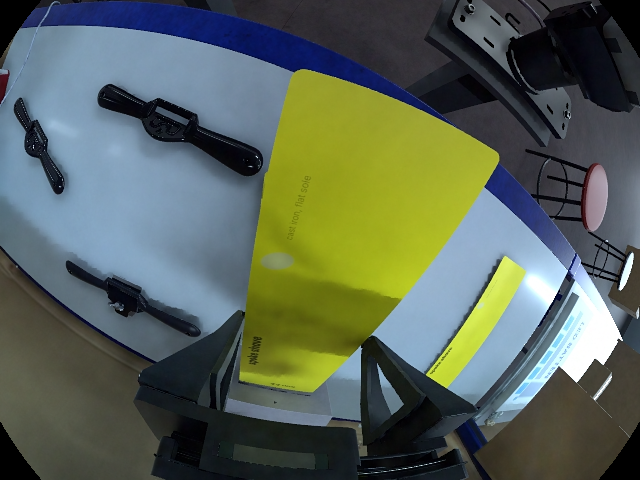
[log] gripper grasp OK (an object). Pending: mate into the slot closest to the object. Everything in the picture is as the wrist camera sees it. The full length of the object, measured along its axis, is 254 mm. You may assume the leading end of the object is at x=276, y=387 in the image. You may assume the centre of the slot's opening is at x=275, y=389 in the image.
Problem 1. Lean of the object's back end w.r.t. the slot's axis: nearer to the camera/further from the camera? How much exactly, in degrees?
24° nearer
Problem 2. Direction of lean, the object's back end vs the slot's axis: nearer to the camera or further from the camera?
nearer
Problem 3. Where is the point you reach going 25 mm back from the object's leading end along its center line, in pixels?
x=280, y=380
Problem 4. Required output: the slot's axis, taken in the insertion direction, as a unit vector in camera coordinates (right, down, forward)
[-0.33, 0.91, 0.24]
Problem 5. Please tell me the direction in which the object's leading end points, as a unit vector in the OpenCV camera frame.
[-0.29, 0.73, 0.62]
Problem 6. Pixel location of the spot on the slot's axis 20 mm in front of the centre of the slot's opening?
x=280, y=377
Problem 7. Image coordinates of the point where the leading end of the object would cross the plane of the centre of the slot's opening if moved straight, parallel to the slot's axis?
x=275, y=389
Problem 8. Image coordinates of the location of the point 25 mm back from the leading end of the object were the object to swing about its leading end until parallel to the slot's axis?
x=282, y=371
